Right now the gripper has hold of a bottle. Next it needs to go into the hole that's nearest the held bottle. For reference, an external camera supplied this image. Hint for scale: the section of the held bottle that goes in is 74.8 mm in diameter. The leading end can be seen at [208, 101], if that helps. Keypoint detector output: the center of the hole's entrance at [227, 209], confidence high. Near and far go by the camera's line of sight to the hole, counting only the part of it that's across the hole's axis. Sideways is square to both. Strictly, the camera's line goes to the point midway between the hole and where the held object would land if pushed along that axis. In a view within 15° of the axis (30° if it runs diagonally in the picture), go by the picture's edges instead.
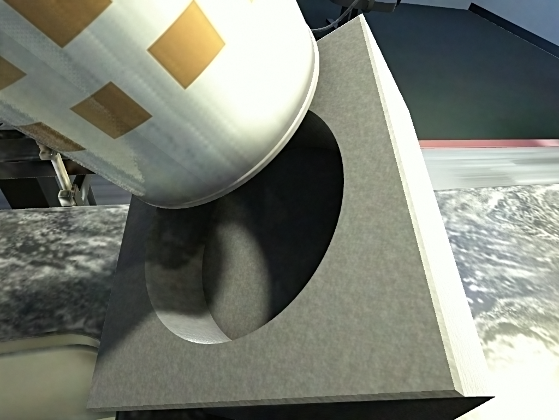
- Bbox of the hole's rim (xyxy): [144, 103, 343, 342]
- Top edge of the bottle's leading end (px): [282, 12]
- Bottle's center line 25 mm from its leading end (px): [150, 38]
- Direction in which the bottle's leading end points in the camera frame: [0.43, 0.39, 0.81]
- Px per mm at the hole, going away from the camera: 2.0
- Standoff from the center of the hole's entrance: 16.9 mm
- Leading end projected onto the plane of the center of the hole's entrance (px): [242, 130]
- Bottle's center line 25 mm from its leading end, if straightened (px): [140, 42]
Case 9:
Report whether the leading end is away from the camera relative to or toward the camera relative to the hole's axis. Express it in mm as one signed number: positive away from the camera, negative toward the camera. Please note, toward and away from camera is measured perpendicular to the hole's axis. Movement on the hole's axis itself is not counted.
+18.9
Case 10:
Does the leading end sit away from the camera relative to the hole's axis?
Yes
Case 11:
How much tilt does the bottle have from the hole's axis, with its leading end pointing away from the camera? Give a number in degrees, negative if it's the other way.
+7.9
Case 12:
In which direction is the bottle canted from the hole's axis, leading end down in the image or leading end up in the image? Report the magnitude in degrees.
Down, 4.4 deg
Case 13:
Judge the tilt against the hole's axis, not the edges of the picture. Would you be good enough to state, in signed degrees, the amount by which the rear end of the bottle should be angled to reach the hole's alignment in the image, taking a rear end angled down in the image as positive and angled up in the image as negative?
+4.4°
